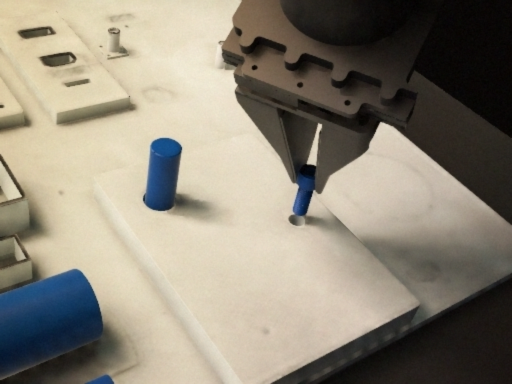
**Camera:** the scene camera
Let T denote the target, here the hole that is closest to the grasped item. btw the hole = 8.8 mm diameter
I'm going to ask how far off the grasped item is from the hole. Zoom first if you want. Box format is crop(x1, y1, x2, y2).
crop(240, 150, 340, 250)
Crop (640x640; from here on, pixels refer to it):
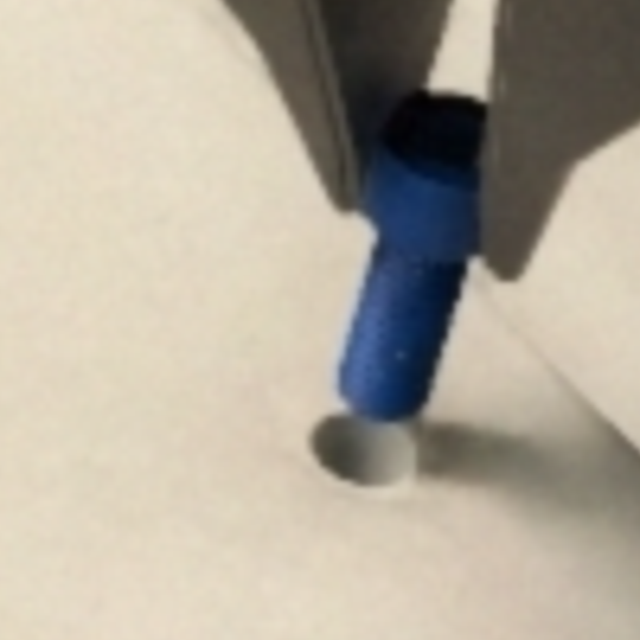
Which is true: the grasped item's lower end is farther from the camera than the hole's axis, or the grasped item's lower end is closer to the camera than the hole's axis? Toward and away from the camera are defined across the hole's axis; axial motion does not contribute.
farther
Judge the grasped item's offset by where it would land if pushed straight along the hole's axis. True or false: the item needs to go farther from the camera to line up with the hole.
False
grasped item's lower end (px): (382, 390)
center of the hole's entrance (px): (363, 448)
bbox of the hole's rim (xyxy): [311, 411, 415, 485]
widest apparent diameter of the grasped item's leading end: 95 px
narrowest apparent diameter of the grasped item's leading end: 63 px
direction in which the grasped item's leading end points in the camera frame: [-0.17, 0.74, 0.66]
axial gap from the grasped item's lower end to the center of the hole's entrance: 5 mm
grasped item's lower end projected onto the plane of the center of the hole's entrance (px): (369, 433)
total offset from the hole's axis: 2 mm
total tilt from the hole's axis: 0.8 degrees
